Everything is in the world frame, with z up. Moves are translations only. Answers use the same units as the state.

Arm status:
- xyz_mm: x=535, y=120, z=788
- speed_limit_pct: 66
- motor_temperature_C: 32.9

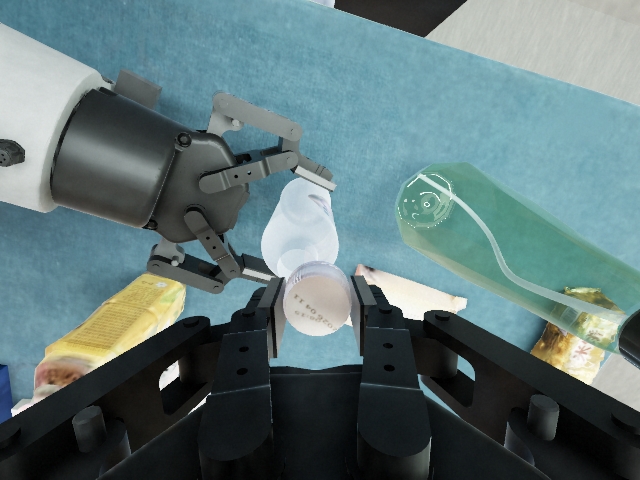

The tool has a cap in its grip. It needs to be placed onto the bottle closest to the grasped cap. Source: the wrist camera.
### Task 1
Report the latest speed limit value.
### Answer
66%
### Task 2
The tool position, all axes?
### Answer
x=535, y=120, z=788
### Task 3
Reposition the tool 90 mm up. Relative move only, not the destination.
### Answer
x=0, y=0, z=90
